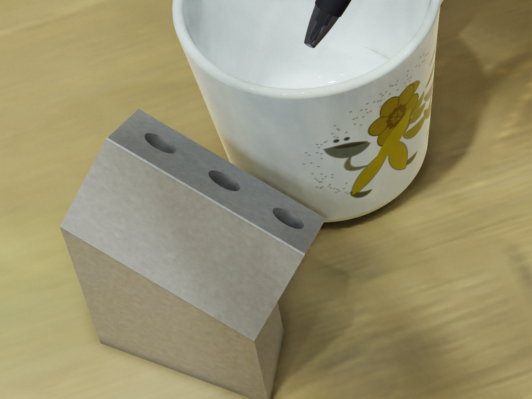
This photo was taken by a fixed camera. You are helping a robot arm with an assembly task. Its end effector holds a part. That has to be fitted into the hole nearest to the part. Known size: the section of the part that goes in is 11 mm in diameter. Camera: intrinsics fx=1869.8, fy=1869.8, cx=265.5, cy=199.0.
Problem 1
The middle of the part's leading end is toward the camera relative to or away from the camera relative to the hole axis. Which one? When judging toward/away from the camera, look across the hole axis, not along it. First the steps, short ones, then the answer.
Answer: Leading end at (308, 45), hole at (224, 180)
Gap along the axis ≈ 55.5 mm
Pushed straight in, it lands at (232, 182)
Its miss has a component of 2.7 px away from the camera
Scale that way ≈ 1.08 px/mm
Offset = 2.7 / 1.08 = 2.5 mm
So: away
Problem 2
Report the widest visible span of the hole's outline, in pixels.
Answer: 35 px
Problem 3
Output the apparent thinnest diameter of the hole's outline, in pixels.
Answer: 13 px
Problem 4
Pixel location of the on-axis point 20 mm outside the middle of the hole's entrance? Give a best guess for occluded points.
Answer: (251, 132)
